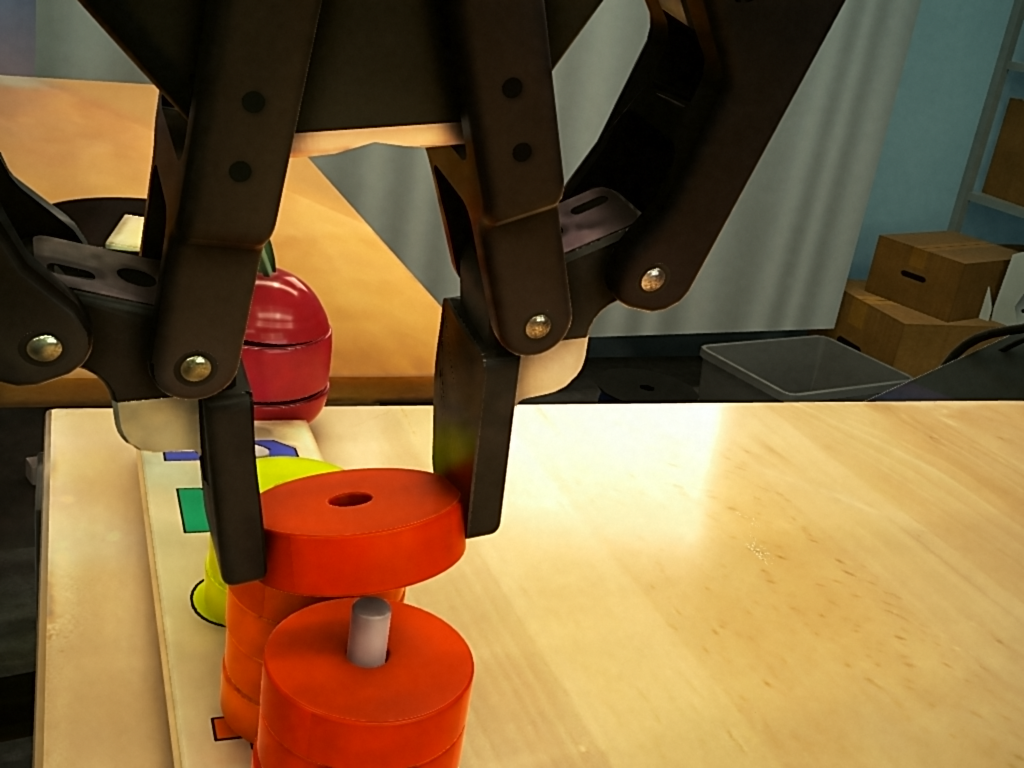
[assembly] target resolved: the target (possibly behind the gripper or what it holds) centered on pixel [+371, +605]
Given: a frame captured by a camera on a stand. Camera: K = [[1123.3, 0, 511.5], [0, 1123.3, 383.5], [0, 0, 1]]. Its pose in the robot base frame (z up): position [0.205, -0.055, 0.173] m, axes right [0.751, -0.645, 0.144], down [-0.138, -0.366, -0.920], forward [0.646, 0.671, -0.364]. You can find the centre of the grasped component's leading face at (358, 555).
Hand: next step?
Swing the grasped component's top 10° right and 10° toward the camera, pivoting on its leading end. Move the grasped component 3.2 mm right and 2.5 mm toward the camera. Then slide it straight on.
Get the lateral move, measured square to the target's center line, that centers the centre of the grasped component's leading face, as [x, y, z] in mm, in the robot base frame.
[1.0, -3.9, 0.0]
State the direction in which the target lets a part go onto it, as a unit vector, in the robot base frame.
[0.00, 0.00, -1.00]
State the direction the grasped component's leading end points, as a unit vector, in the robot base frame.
[0.04, -0.25, -0.97]
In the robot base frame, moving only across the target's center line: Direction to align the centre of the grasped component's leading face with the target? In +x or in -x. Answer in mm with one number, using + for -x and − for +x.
-1.0
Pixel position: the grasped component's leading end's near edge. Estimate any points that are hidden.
(349, 597)
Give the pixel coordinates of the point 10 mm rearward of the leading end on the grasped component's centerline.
(354, 499)
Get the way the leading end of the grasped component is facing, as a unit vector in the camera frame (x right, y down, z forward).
[0.05, 0.98, 0.21]
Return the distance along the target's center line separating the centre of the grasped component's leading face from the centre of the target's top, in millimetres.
8.2 mm
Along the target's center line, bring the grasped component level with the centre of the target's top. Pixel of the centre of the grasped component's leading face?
(354, 596)
